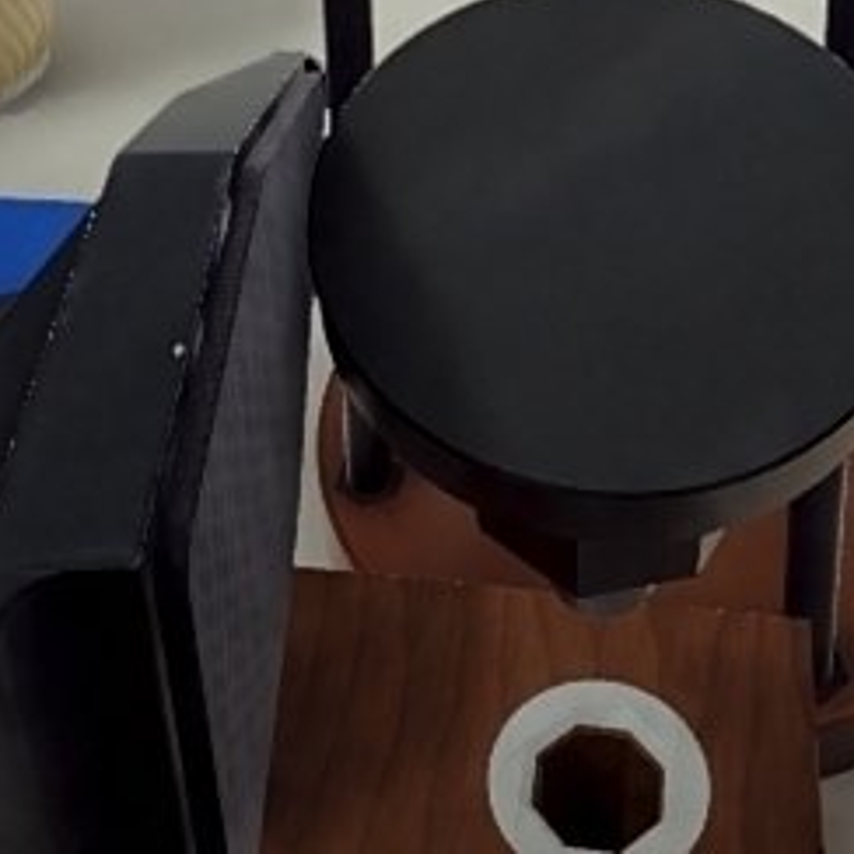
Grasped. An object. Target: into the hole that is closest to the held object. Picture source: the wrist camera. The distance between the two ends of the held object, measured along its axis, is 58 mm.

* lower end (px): (601, 579)
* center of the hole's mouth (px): (598, 778)
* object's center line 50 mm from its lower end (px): (612, 263)
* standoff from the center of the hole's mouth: 17 mm
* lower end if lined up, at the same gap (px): (602, 637)
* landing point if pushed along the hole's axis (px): (597, 717)
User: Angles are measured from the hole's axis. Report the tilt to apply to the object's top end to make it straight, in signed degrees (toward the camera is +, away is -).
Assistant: -20°
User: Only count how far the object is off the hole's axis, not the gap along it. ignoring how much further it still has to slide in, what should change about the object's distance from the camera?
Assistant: make it closer
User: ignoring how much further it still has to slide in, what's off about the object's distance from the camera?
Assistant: it's too far
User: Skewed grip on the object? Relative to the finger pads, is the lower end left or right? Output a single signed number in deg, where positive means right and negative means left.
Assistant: +2
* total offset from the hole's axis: 6 mm
